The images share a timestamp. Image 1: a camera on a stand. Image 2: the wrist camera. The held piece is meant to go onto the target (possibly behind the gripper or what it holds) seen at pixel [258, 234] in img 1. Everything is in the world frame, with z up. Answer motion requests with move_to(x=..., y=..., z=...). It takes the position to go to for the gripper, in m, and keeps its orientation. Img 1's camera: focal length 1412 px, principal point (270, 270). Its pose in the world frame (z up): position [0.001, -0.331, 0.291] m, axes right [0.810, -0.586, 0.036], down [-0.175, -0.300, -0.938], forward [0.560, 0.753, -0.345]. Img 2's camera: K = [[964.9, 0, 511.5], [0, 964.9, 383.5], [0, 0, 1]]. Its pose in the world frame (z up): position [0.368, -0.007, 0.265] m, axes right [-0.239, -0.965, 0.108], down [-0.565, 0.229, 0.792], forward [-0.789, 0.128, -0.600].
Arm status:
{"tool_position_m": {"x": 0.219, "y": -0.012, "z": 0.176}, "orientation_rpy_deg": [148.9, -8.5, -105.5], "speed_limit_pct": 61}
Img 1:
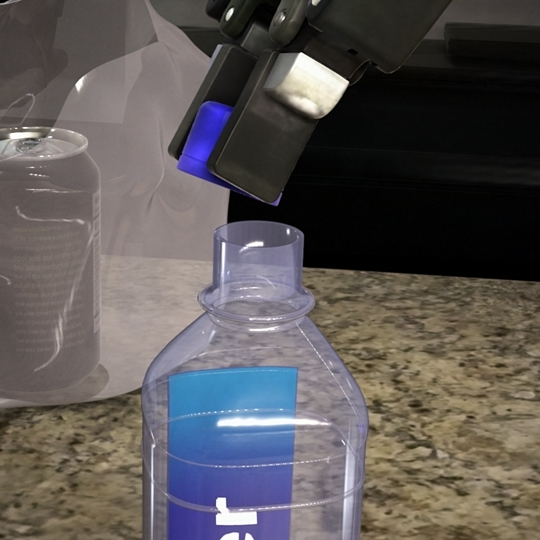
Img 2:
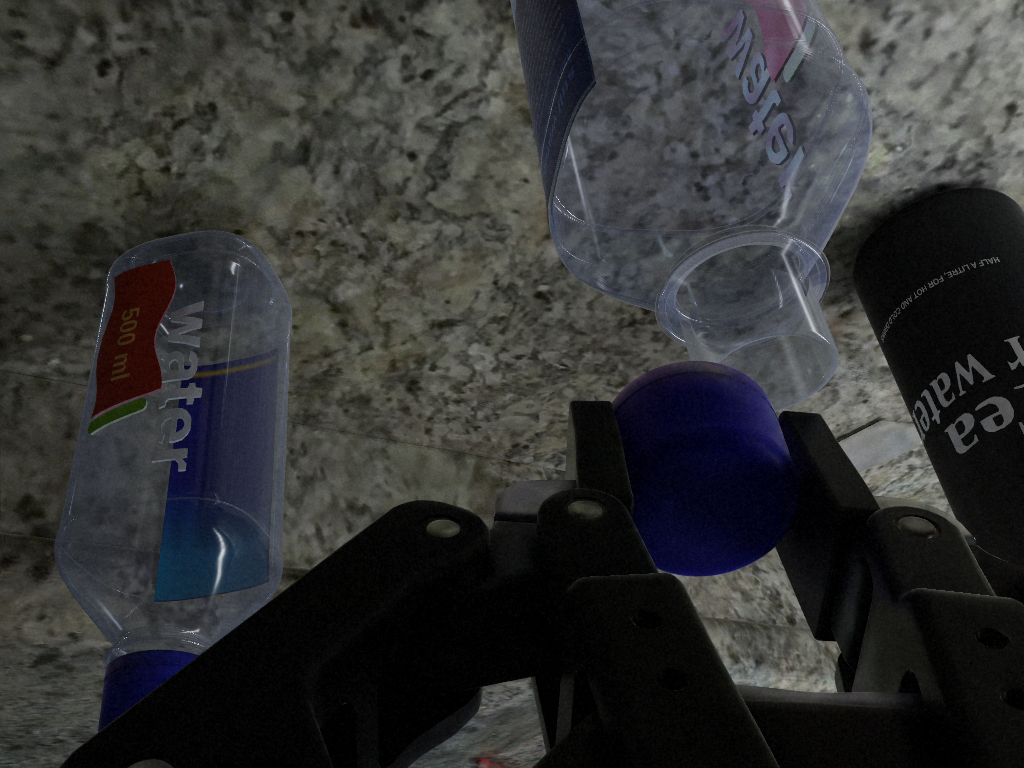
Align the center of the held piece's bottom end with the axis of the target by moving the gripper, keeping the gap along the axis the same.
move_to(x=0.219, y=-0.029, z=0.176)
